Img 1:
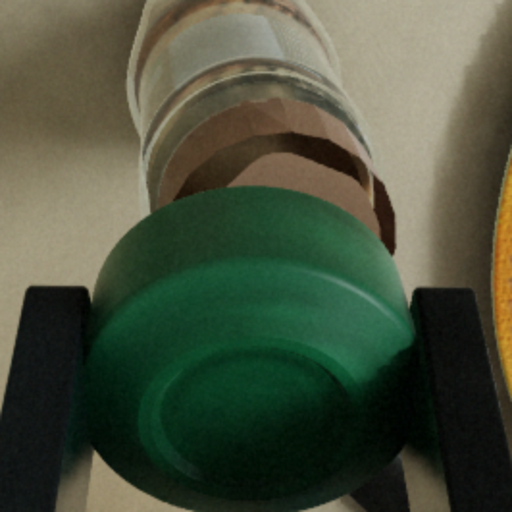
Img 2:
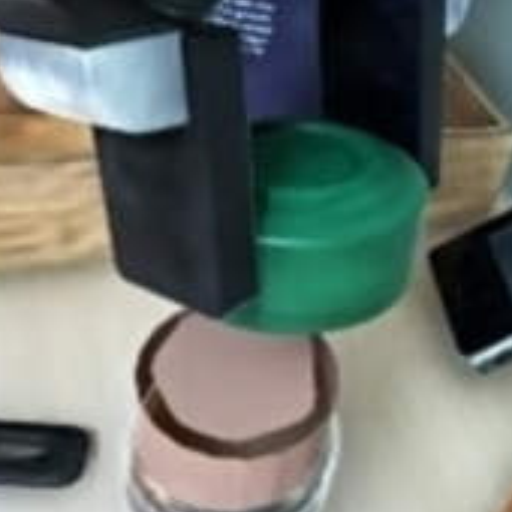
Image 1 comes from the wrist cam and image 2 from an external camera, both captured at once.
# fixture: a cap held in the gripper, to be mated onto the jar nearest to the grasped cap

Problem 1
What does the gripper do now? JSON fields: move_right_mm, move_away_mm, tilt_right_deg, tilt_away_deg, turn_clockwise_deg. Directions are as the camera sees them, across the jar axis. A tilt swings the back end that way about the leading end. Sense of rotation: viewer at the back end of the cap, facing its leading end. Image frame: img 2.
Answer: {"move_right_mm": -5.8, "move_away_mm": -4.7, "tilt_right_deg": 6, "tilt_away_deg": -10, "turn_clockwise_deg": 0}
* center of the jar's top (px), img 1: (282, 249)
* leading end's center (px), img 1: (249, 315)
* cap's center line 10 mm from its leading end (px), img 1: (250, 368)
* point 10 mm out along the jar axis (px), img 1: (291, 279)
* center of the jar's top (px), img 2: (239, 366)
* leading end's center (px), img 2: (291, 258)
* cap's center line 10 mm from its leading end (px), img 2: (294, 205)
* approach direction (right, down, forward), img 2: [-0.21, 0.76, 0.61]
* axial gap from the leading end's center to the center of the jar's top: 23.1 mm
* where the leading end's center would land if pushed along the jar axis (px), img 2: (274, 350)
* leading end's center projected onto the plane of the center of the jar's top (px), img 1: (234, 240)
